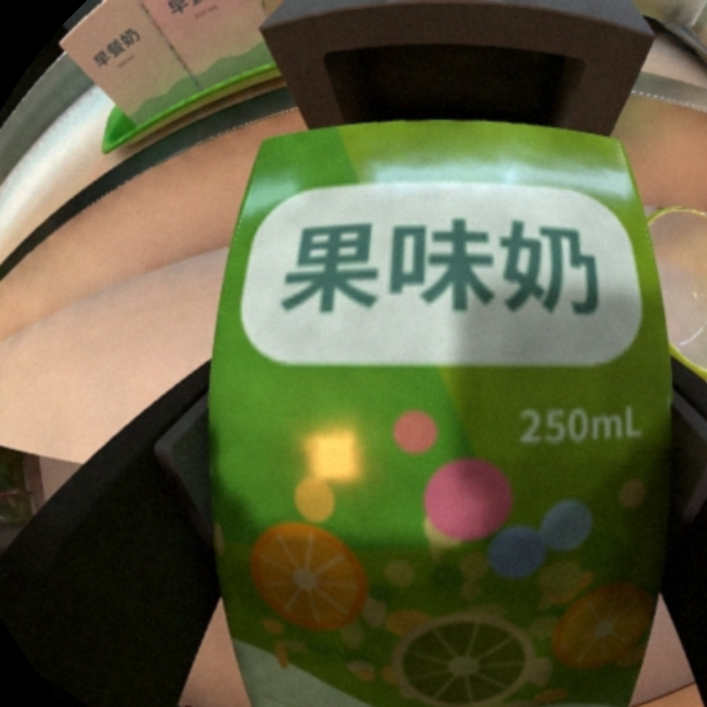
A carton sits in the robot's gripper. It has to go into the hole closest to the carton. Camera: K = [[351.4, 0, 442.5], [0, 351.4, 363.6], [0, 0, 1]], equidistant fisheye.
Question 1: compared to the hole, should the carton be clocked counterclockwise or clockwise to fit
counterclockwise

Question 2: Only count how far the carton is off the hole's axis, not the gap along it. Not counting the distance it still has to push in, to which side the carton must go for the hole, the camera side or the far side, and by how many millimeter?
To the far side, 6.3 mm.

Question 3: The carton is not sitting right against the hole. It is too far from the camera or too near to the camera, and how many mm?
Too near to the camera, by 6.3 mm.

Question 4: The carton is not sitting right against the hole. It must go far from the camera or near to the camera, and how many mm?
Far from the camera, by 6.3 mm.

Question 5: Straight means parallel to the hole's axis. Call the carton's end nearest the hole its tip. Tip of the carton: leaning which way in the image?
Left
